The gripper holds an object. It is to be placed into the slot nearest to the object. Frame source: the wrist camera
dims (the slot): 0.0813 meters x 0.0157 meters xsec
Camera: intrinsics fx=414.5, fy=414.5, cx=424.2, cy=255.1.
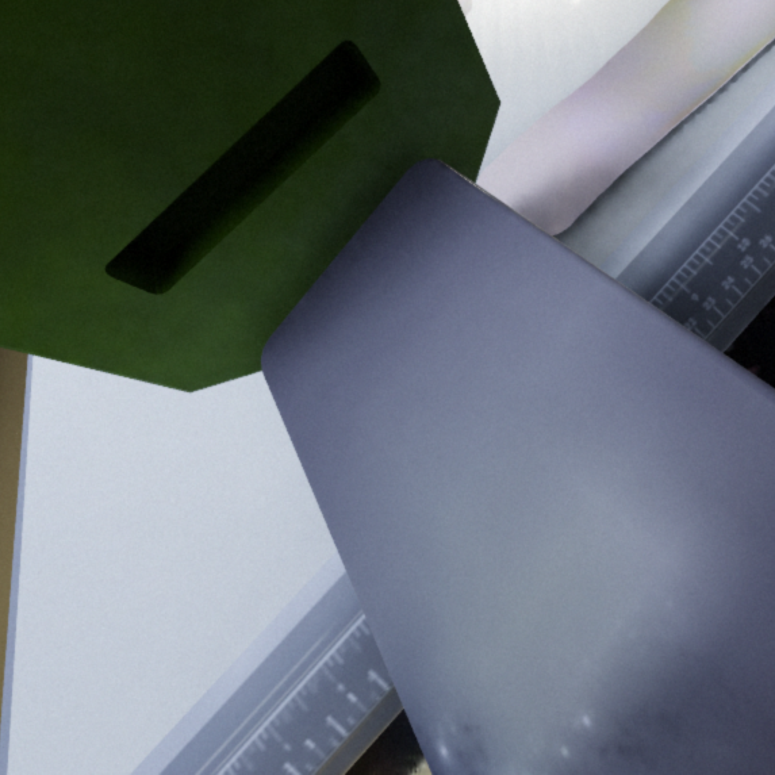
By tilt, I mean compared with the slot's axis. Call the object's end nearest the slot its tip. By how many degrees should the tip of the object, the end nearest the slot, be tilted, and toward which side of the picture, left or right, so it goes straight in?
3° to the right
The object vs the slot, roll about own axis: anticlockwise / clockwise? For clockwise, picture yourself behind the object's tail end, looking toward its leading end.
Anticlockwise
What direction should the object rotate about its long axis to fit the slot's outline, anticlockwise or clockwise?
Clockwise
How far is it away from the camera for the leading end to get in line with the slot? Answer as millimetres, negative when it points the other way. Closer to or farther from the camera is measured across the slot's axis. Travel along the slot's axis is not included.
-33.8
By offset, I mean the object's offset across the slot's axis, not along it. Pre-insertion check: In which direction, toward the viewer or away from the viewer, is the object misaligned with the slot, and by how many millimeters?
Away from the viewer, 33.8 mm
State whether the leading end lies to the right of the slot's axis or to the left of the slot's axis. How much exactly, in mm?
10.7 mm right
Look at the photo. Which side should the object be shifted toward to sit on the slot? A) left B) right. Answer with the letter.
A
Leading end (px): [349, 261]
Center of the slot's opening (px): [248, 174]
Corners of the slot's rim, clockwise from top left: [98, 271], [349, 34], [384, 87], [161, 297]
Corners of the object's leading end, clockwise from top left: [414, 156], [437, 178], [292, 353], [258, 345]
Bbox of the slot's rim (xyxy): [98, 34, 384, 297]
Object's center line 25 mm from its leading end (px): [391, 314]
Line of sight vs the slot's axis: 28°
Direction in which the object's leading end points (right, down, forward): [-0.55, -0.54, 0.63]
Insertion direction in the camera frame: [-0.51, -0.57, 0.65]
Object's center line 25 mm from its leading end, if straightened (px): [387, 316]
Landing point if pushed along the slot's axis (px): [337, 243]
